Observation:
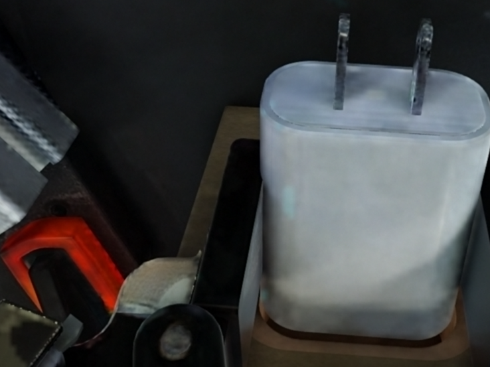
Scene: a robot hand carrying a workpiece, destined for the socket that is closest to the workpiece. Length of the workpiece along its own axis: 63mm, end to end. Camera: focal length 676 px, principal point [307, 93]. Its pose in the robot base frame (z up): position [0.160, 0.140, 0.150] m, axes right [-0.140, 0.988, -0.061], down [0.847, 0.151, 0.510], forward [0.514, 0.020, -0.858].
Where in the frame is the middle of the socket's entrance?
[357, 294]
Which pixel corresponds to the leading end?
[356, 290]
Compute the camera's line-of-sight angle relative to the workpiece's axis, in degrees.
42
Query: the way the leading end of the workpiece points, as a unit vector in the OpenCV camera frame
[-0.04, 0.85, 0.53]
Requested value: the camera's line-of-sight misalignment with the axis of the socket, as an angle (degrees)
43
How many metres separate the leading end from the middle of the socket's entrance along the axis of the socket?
0.0011 m
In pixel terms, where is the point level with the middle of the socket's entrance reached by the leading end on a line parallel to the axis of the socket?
[355, 294]
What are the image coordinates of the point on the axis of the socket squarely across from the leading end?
[357, 291]
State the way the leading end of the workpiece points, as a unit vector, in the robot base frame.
[0.99, 0.10, -0.02]
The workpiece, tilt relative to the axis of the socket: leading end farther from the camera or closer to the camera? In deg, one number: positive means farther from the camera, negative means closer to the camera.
1
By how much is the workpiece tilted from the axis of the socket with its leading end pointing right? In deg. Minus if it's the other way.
-1
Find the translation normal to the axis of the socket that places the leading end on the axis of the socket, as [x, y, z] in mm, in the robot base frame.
[0.0, 0.3, 0.1]
